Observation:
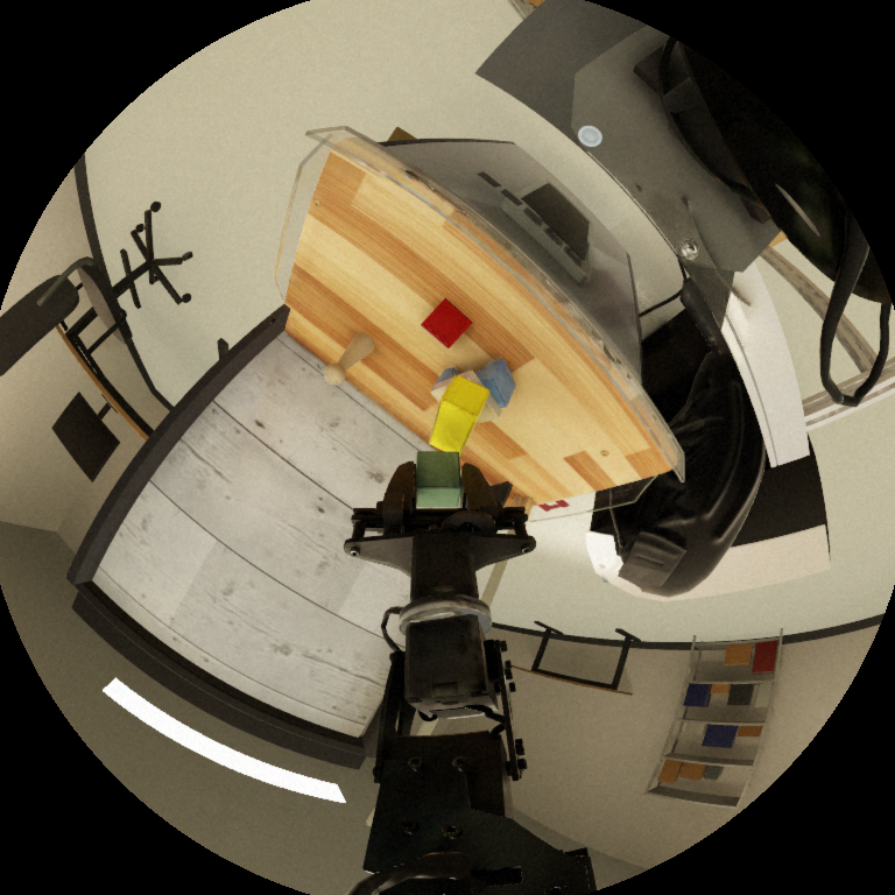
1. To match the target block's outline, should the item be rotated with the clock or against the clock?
with
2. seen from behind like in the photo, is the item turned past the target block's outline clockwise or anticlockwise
anticlockwise
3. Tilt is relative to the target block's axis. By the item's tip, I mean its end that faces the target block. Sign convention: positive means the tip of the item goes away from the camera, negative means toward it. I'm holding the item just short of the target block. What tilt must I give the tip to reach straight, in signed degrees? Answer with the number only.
-9
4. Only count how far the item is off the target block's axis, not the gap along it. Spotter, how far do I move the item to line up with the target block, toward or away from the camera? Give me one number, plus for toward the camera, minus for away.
+7.1 mm
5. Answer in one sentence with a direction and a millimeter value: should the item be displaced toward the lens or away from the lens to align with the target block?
It should be displaced 7.1 mm toward the lens.
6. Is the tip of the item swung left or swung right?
It's swung left.
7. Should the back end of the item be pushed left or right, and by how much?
Left, 24°
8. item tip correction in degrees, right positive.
24
